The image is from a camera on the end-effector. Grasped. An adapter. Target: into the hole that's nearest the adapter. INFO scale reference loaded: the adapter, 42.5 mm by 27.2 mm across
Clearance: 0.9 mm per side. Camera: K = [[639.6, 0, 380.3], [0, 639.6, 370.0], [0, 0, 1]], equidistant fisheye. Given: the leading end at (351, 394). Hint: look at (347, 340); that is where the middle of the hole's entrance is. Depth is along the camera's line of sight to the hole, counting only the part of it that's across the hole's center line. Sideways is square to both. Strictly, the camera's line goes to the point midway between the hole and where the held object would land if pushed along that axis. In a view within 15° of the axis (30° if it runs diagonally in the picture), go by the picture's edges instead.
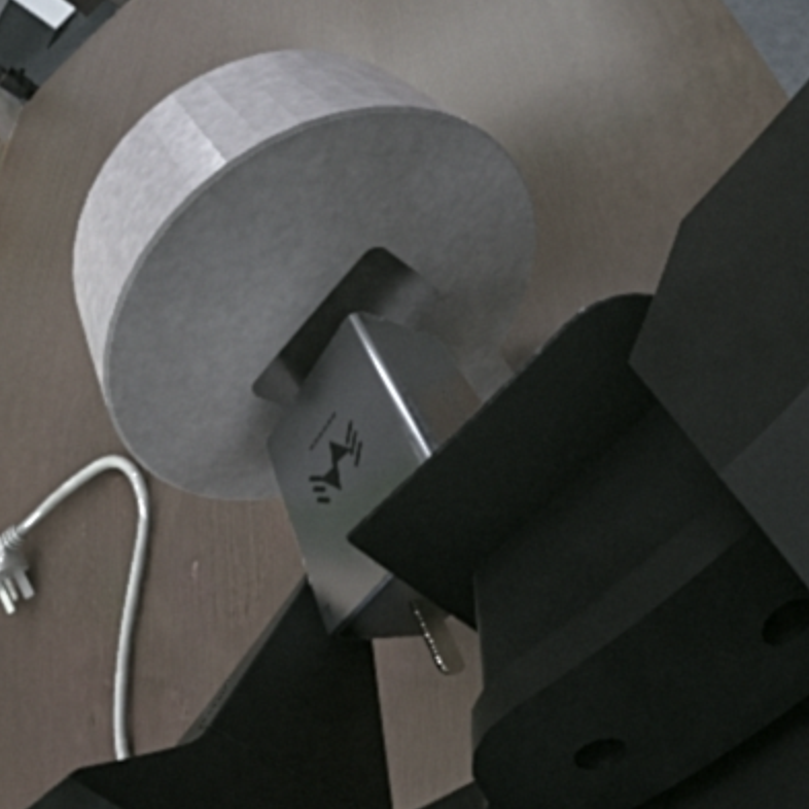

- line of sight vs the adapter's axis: 46.2 degrees

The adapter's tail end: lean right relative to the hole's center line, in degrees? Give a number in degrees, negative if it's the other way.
-7.3

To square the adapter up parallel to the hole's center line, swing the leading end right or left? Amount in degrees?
left, 7.3 degrees
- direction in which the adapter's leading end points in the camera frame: [-0.34, -0.63, 0.70]

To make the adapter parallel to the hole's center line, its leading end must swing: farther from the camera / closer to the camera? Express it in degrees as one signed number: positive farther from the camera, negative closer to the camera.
-8.6

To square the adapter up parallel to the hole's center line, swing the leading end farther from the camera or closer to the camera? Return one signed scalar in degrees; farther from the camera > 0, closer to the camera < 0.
-8.6
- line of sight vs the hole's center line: 50.1 degrees
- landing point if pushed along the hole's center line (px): (335, 371)
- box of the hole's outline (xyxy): [245, 240, 443, 420]
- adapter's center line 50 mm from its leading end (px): (436, 573)
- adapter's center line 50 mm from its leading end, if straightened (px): (475, 565)

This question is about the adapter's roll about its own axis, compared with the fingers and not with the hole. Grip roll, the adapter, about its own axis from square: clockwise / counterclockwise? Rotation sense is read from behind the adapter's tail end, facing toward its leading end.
counterclockwise
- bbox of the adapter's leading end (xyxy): [259, 305, 446, 465]

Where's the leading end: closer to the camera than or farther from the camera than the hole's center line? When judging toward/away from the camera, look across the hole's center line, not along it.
farther
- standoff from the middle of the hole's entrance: 8 mm

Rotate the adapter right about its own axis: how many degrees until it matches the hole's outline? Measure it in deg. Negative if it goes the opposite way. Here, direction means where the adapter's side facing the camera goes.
12.9
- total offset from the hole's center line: 9 mm
